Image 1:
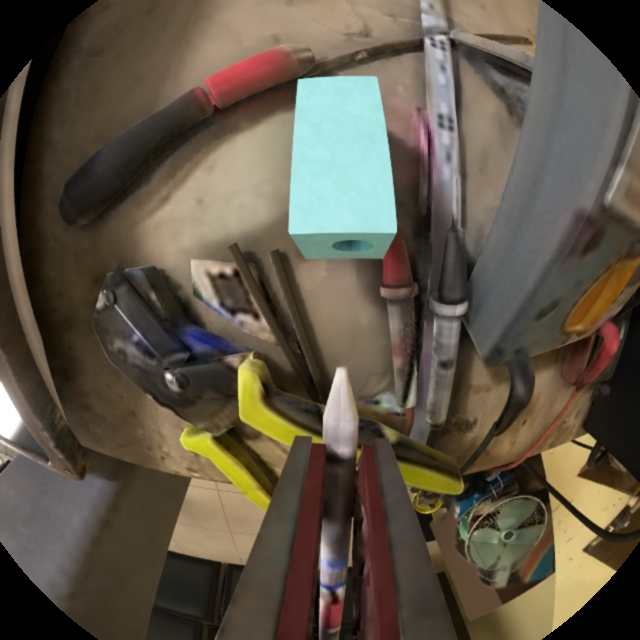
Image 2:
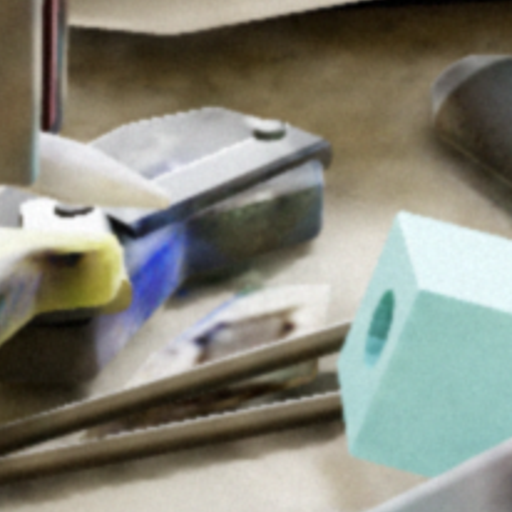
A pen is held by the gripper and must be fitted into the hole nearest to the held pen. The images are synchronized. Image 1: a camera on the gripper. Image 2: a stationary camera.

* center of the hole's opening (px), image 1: x=352, y=246
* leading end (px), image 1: x=341, y=366
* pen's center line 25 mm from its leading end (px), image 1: x=338, y=476
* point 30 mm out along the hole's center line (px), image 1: x=352, y=375
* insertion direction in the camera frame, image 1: [0.01, -1.00, 0.02]
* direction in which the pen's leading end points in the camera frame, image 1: [0.01, -1.00, 0.05]
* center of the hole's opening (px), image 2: x=378, y=329
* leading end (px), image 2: x=170, y=202
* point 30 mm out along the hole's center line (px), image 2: x=124, y=260
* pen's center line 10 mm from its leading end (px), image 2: x=85, y=177
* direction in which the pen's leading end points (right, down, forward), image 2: [0.96, 0.28, -0.02]
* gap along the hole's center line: 27 mm
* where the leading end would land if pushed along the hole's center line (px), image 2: x=400, y=263
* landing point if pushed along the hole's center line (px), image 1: x=341, y=235
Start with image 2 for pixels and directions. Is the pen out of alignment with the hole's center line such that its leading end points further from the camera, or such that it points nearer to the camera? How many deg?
0°
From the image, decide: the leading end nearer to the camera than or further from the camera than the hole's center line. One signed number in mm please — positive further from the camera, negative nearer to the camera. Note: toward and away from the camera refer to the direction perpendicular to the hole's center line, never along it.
-1
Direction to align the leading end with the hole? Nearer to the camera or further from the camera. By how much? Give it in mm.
1 mm further
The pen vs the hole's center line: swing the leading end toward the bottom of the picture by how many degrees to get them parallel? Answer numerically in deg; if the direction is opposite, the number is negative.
-1
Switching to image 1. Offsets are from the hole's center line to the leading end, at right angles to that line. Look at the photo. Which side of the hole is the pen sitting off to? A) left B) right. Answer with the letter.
A
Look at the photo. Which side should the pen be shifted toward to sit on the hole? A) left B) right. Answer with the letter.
B
